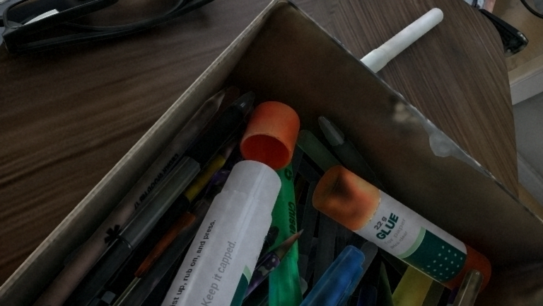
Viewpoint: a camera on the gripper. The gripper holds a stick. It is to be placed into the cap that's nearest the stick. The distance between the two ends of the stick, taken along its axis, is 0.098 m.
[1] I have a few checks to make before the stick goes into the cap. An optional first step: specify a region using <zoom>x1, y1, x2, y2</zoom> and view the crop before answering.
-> <zoom>110, 6, 410, 306</zoom>
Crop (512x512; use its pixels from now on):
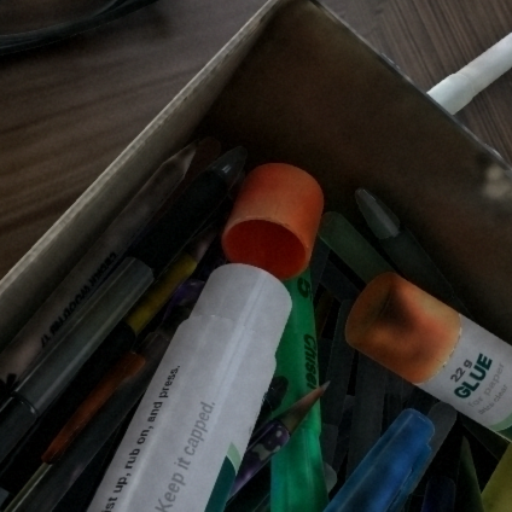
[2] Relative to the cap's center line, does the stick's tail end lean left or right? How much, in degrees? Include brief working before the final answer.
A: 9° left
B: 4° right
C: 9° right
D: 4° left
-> Leading end at (249, 295)
50 mm back along its center line: (179, 457)
If it were straight, that would be at (194, 461)
The difference has a component of 15.3 px left
At about 4.5 px/mm, that's 15.3 / 4.5 = 3.4 mm
Its tail end leans asin(3.4 / 50) = 4° that way, so its leading end points right
=> D
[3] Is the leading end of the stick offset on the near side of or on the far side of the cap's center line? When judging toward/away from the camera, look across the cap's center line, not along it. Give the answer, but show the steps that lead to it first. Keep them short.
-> Leading end at (249, 295), cap at (265, 250)
Gap along the axis ≈ 22.1 mm
Pushed straight in, it lands at (268, 237)
Its miss has a component of 13.0 px to the near side
Scale that way ≈ 2.39 px/mm
Offset = 13.0 / 2.39 = 5.4 mm
=> near side
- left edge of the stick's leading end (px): (208, 279)
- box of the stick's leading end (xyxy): [207, 263, 292, 324]
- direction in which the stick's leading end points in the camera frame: [0.29, -0.68, 0.67]
